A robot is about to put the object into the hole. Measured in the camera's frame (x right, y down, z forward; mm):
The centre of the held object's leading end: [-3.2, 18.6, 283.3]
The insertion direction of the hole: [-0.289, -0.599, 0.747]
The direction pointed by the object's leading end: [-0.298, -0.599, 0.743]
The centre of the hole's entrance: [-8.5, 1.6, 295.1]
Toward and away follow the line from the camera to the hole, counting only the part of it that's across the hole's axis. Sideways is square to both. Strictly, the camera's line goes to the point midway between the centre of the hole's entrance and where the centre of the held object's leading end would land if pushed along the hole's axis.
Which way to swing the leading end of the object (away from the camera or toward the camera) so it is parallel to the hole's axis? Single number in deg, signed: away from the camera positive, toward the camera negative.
0
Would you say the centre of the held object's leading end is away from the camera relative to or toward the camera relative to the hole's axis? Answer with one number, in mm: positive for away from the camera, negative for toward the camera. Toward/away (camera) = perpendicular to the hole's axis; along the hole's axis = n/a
5
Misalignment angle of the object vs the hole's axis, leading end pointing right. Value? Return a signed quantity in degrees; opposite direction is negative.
0
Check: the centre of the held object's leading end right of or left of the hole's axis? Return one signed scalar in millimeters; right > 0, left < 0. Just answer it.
-2
